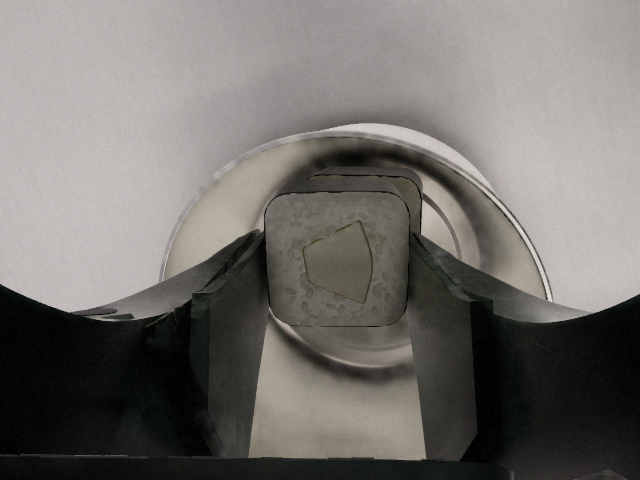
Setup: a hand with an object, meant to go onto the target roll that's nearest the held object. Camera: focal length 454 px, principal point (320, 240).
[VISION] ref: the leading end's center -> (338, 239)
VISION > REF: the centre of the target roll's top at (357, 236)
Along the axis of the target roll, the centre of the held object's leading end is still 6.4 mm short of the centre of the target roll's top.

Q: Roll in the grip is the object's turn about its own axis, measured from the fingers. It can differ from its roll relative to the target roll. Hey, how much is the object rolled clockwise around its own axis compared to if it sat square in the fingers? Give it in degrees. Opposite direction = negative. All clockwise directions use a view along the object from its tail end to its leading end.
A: 0
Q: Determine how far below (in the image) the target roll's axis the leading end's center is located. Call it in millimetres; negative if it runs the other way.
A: -0.4
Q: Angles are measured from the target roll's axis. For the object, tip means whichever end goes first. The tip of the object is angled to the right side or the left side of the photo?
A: It is angled to the left side.
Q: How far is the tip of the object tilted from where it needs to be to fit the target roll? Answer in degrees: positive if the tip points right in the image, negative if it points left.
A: -10°
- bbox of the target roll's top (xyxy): [296, 173, 423, 298]
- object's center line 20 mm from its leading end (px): (337, 259)
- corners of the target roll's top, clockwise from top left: (296, 173), (423, 176), (417, 298), (299, 289)
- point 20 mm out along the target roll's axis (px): (347, 253)
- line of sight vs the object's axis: 17 deg
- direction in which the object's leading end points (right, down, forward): [0.06, -0.29, 0.96]
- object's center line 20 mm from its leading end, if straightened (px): (325, 257)
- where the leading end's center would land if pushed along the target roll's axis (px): (341, 234)
